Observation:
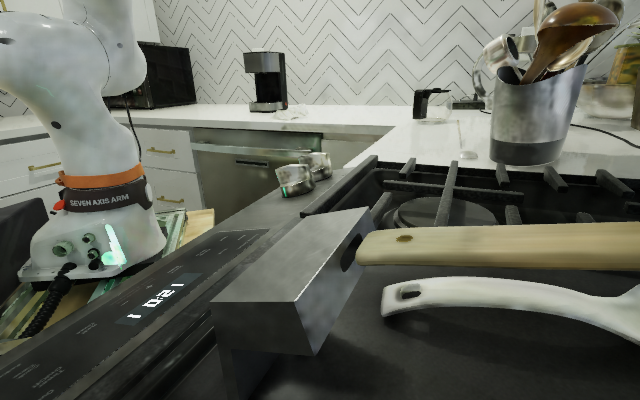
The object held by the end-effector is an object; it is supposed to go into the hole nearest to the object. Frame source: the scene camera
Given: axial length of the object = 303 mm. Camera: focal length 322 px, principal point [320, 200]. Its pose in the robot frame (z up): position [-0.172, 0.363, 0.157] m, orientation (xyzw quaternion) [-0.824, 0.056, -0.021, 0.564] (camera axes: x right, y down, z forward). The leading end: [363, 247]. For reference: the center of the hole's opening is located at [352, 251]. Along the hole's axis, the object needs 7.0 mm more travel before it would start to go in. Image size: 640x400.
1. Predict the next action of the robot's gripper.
Tilt the object's back end 4 degrees toward the top of the picture, pivoting on its leading end. Move the object 1 mm toward the bottom of the picture and 3 mm to the far side. Then guide it straight in.
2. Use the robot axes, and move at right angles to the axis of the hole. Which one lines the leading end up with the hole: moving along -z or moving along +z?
-z
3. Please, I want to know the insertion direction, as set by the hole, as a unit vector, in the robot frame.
[-0.81, 0.50, -0.30]
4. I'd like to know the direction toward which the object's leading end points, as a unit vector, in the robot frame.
[-0.82, 0.52, -0.24]
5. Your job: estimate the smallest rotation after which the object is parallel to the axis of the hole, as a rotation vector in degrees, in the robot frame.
[-2, -3, 1]
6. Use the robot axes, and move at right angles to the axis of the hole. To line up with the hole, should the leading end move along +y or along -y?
+y
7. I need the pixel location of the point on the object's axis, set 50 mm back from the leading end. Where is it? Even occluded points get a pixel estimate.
[496, 243]
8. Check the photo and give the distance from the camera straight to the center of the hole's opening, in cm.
14.6 cm
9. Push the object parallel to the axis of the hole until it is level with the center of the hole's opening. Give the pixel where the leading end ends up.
[348, 248]
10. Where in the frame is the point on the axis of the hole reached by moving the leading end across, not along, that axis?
[366, 249]
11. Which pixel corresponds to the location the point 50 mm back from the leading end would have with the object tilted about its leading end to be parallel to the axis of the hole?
[495, 234]
